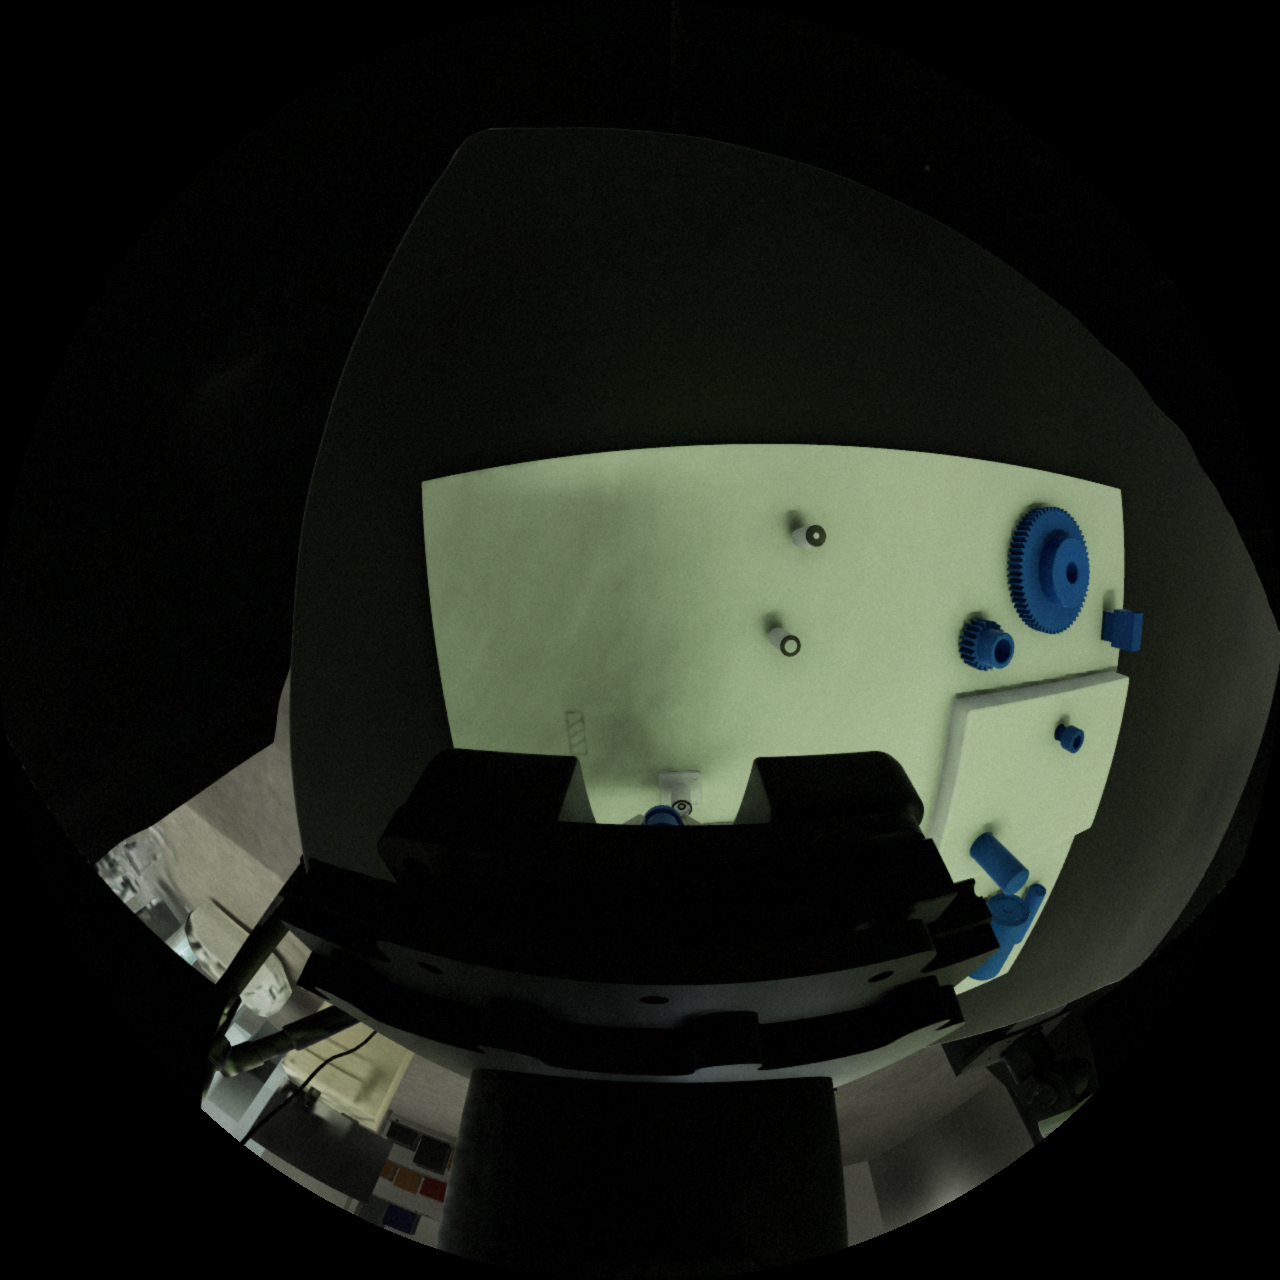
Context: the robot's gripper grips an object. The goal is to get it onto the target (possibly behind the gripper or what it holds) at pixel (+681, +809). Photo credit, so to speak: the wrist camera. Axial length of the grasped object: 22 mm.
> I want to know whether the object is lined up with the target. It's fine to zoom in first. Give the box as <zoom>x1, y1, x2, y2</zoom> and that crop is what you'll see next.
<zoom>610, 780, 710, 880</zoom>
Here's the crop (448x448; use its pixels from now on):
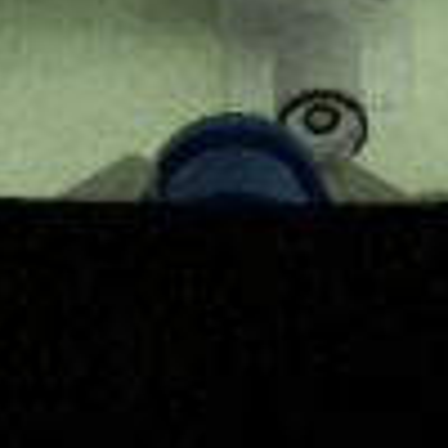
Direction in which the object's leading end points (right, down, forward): [0.05, -0.03, 1.00]
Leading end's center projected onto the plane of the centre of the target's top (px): (234, 133)
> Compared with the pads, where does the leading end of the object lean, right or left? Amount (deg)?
Can't tell exactly from this view: probably between 18 degrees left and 14 degrees right. A closer look or another angle would help.
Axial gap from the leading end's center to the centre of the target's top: 9 mm
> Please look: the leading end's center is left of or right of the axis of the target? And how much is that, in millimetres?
Left, 8 mm
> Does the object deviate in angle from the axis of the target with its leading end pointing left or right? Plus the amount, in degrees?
0 degrees
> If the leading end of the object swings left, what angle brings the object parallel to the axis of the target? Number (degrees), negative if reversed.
0
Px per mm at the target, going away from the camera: 9.4
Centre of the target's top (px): (321, 132)
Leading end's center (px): (234, 187)
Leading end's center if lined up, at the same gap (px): (324, 186)
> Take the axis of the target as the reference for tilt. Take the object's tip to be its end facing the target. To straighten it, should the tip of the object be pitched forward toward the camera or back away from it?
The tip should be pitched forward toward the camera.
